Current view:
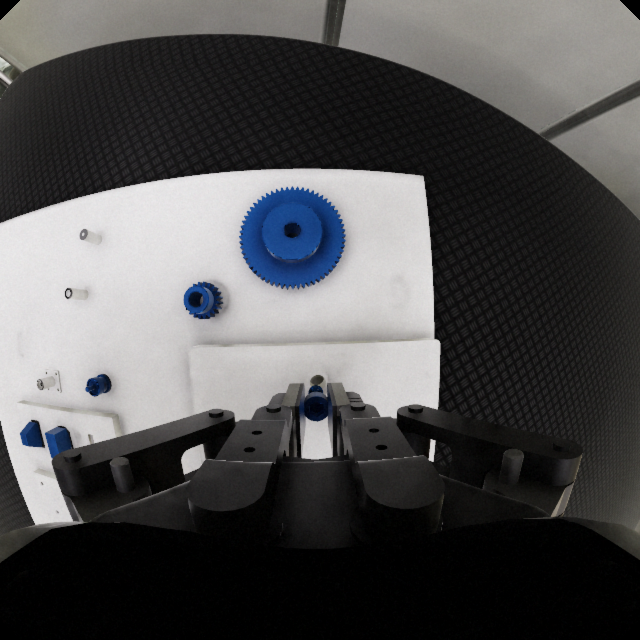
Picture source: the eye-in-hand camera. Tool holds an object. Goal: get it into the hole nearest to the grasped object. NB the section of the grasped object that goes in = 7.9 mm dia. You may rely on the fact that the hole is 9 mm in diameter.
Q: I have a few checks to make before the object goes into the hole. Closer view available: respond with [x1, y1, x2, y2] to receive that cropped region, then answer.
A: [280, 350, 380, 450]
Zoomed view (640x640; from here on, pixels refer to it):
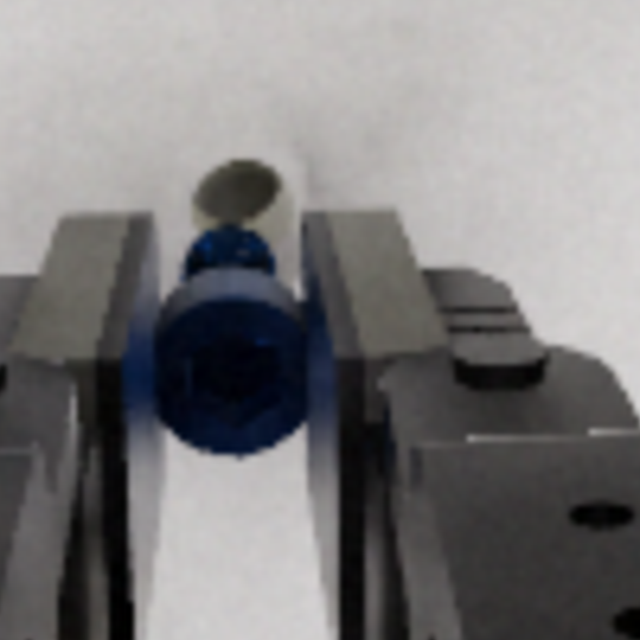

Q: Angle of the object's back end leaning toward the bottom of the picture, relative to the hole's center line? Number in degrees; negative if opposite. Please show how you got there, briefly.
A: Leading end at [229, 267]
20 mm back along its center line: [232, 344]
If it were straight, that would be at [246, 335]
The difference has a component of 8.5 px toward the bottom of the picture
At about 12.72 px/mm, that's 8.5 / 12.72 = 0.7 mm
Its back end leans asin(0.7 / 20) = 2° that way, so its leading end points toward the top of the picture
So: 2

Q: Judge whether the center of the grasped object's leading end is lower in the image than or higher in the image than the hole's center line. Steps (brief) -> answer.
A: Leading end at [229, 267], hole at [243, 209]
Gap along the axis ≈ 8.9 mm
Pushed straight in, it lands at [222, 242]
Its miss has a component of 32.5 px toward the bottom of the picture
Scale that way ≈ 10.87 px/mm
Offset = 32.5 / 10.87 = 3.0 mm
So: Lower

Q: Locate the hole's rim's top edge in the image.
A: [243, 160]

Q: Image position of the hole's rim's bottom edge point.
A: [243, 258]

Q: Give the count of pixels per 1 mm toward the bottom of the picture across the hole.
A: 10.9

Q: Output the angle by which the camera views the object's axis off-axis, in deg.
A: 17

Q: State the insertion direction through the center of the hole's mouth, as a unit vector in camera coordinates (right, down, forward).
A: [-0.08, -0.02, 1.00]

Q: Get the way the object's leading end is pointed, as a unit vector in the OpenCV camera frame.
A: [-0.02, -0.05, 1.00]

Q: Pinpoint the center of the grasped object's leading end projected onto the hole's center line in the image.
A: [250, 233]
